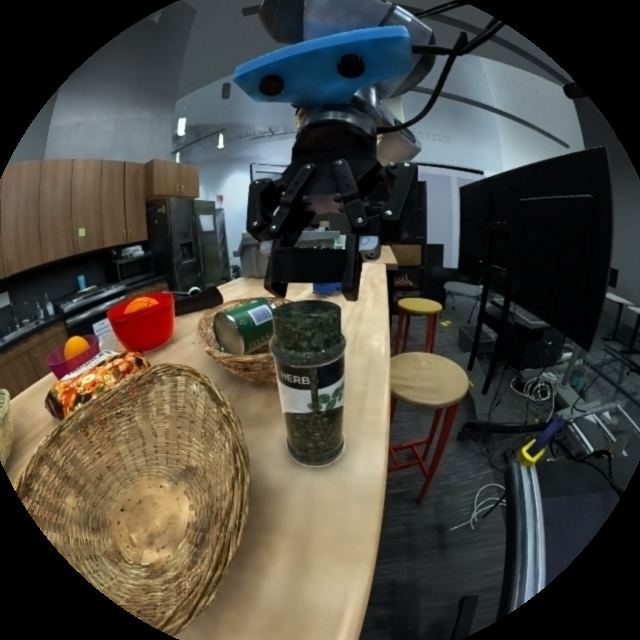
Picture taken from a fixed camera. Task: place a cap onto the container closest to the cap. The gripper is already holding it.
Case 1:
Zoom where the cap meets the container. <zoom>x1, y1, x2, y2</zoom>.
<zoom>240, 210, 360, 330</zoom>
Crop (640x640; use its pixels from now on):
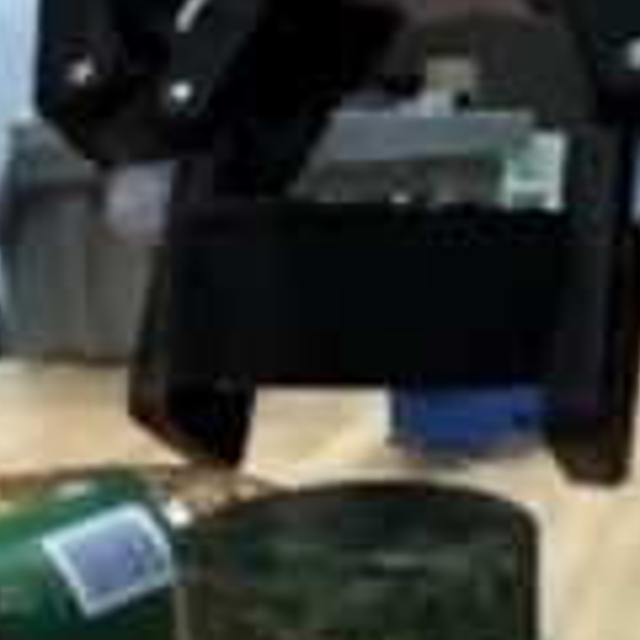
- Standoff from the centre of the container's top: 14.6 mm
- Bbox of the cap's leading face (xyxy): [163, 366, 581, 390]
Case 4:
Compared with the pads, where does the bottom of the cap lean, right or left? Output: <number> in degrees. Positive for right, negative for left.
-1
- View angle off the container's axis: 72°
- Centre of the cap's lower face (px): (373, 376)
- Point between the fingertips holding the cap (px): (365, 471)
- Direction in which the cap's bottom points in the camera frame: [-0.01, 0.98, 0.22]
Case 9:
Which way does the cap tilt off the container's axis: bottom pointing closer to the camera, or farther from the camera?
Closer
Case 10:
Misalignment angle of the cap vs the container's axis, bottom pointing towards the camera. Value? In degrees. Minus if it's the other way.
8
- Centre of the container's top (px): (353, 532)
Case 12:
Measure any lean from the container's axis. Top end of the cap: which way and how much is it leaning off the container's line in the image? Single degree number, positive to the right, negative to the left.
3°
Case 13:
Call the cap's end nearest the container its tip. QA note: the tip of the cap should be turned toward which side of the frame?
Right
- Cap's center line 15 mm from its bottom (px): (374, 250)
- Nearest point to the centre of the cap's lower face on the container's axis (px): (346, 403)
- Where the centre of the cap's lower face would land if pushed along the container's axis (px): (379, 494)
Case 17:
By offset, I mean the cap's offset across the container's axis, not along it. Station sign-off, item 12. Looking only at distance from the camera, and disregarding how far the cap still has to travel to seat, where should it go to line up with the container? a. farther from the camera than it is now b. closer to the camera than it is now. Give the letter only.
b
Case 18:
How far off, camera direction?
14.1 mm too far from the camera.
